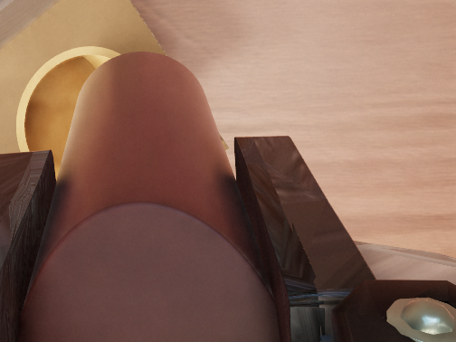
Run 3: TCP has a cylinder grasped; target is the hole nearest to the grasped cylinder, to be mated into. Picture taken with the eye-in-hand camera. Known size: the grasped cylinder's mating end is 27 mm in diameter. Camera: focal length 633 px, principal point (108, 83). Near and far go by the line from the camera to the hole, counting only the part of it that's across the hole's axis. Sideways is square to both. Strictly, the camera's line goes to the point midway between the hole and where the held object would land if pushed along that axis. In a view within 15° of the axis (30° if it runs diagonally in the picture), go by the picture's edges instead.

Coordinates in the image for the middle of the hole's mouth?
(88, 121)

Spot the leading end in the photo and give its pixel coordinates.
(141, 115)

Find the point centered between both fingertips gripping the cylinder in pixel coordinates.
(148, 207)

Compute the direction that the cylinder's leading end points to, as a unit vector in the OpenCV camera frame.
[0.03, -0.29, 0.96]

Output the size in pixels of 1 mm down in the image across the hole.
4.6

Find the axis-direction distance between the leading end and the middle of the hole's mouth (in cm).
1.23 cm

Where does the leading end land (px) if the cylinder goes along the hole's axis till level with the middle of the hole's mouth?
(115, 106)

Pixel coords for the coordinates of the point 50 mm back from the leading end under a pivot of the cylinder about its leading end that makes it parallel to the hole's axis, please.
(318, 177)

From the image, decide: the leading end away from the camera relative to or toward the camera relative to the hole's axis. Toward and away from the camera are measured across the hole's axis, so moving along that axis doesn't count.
away

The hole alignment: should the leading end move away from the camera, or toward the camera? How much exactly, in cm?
toward, 0.49 cm

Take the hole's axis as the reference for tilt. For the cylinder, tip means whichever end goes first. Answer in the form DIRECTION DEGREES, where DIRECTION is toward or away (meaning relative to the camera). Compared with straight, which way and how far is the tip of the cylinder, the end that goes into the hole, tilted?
away 21

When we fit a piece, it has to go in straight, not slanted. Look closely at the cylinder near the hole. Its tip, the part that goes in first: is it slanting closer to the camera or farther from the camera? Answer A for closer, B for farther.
B

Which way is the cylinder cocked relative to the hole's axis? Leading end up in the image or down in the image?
up

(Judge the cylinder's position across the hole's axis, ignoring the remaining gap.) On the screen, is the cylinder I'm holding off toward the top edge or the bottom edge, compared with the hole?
top

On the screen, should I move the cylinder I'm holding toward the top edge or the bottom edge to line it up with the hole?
bottom
